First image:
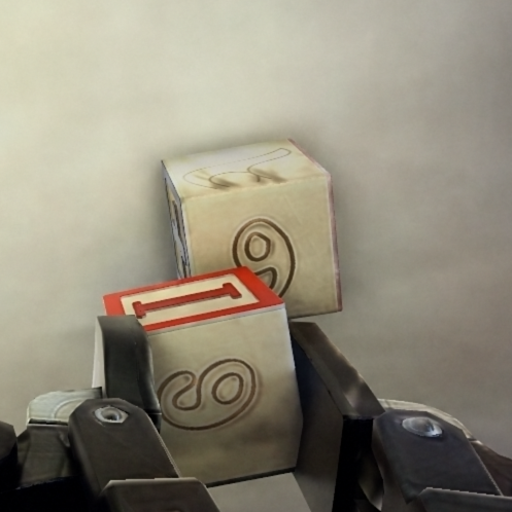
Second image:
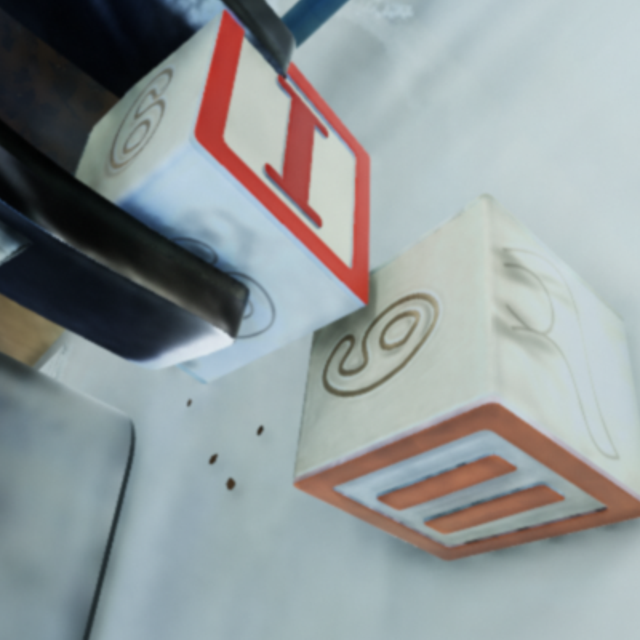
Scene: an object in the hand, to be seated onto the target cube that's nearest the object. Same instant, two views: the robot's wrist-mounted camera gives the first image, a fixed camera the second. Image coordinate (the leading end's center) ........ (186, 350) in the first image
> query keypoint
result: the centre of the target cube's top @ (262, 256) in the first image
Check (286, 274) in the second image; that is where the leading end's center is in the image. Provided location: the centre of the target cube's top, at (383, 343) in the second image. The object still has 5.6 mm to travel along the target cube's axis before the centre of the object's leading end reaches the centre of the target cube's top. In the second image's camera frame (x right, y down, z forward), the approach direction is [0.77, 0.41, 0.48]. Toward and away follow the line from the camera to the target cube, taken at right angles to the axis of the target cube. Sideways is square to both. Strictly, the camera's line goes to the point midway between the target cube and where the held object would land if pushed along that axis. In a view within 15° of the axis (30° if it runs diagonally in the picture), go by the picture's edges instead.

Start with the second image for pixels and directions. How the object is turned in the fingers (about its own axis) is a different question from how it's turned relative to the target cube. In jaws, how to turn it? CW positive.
+13°

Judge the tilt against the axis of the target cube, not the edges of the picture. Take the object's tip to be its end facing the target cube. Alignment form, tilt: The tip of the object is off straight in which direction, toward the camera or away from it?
The tip is off straight by 7° away from the camera.

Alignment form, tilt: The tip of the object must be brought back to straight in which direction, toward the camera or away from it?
The tip must be brought back 7° toward the camera.

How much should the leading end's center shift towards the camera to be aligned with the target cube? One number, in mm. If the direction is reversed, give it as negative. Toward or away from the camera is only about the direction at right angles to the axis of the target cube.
24

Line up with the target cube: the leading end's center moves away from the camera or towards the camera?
towards

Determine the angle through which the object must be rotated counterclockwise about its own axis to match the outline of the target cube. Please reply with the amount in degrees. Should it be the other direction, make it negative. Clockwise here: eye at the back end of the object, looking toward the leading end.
-2

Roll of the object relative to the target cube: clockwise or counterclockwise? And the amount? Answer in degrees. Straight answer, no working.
2° counterclockwise

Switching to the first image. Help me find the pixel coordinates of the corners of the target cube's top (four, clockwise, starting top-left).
(179, 198), (333, 173), (343, 313), (197, 335)

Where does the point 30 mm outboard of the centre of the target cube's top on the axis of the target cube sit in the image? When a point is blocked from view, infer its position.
(305, 318)

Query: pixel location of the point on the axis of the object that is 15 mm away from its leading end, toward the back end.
(200, 375)

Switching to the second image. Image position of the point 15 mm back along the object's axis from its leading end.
(214, 210)

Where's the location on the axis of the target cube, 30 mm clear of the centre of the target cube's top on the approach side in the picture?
(179, 200)

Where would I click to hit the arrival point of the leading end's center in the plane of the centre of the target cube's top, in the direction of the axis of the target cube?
(314, 293)

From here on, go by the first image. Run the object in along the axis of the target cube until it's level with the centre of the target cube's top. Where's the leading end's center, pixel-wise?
(182, 338)

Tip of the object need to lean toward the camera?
Yes

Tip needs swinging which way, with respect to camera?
Toward the camera.

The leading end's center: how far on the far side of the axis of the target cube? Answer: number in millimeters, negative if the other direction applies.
9
